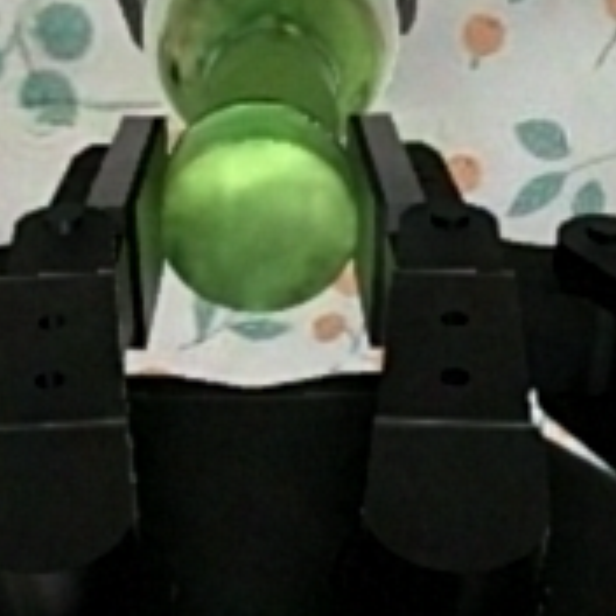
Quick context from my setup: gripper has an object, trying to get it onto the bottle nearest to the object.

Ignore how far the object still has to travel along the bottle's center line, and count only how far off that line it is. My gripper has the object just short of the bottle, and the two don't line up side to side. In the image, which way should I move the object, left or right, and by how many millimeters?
Right, 2 mm
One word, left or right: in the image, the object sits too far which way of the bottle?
left
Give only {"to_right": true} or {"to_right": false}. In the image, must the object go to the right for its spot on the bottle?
{"to_right": true}
